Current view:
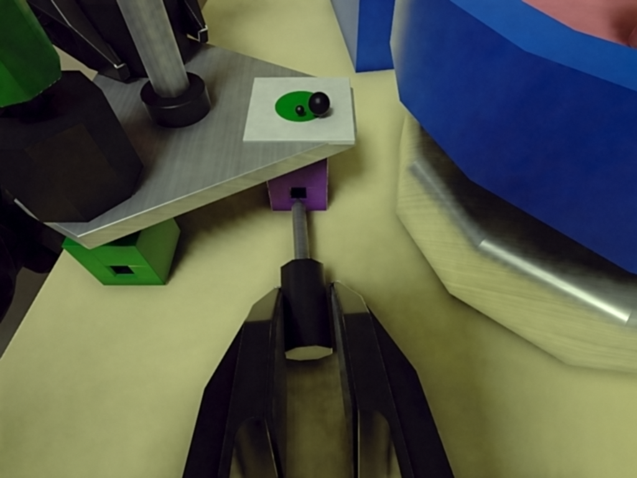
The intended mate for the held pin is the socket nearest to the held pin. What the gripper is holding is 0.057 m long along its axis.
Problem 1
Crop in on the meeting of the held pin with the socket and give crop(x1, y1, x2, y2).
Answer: crop(240, 150, 360, 270)
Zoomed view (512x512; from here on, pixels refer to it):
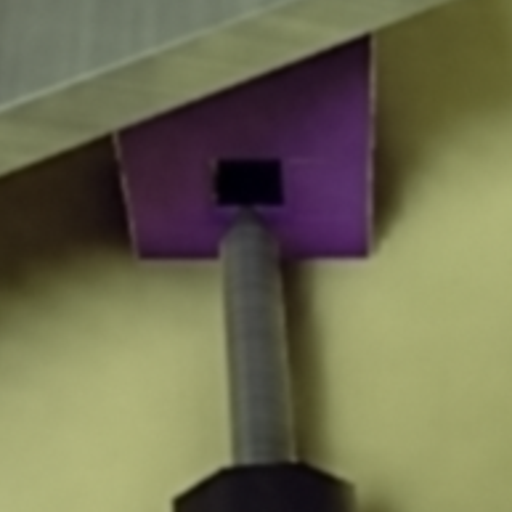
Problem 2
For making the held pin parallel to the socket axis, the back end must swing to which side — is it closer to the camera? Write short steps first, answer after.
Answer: Leading end at (246, 211)
20 mm back along its center line: (259, 404)
If it were straight, that would be at (236, 399)
The difference has a component of 4.4 px farther from the camera
At about 6.96 px/mm, that's 4.4 / 6.96 = 0.6 mm
Its back end leans asin(0.6 / 20) = 2° that way, so its leading end points closer to the camera
Answer: Yes
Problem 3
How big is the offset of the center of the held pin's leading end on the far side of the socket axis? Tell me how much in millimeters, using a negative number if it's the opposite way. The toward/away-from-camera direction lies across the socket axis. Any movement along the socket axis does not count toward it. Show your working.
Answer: Leading end at (246, 211), socket at (247, 188)
Gap along the axis ≈ 2.9 mm
Pushed straight in, it lands at (247, 186)
Its miss has a component of 1.6 px closer to the camera
Scale that way ≈ 7.59 px/mm
Offset = 1.6 / 7.59 = 0.2 mm
Answer: -0.2
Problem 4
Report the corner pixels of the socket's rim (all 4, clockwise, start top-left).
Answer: (209, 164), (279, 163), (284, 211), (216, 212)
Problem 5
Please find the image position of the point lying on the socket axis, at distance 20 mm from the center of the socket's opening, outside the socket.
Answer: (237, 371)
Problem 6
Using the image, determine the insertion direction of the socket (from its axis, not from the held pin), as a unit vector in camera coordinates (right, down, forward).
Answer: [0.01, -0.82, 0.57]
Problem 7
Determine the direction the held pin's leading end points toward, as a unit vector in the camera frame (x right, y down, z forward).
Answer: [-0.08, -0.84, 0.54]
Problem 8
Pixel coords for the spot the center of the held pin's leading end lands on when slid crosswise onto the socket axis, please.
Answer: (246, 212)
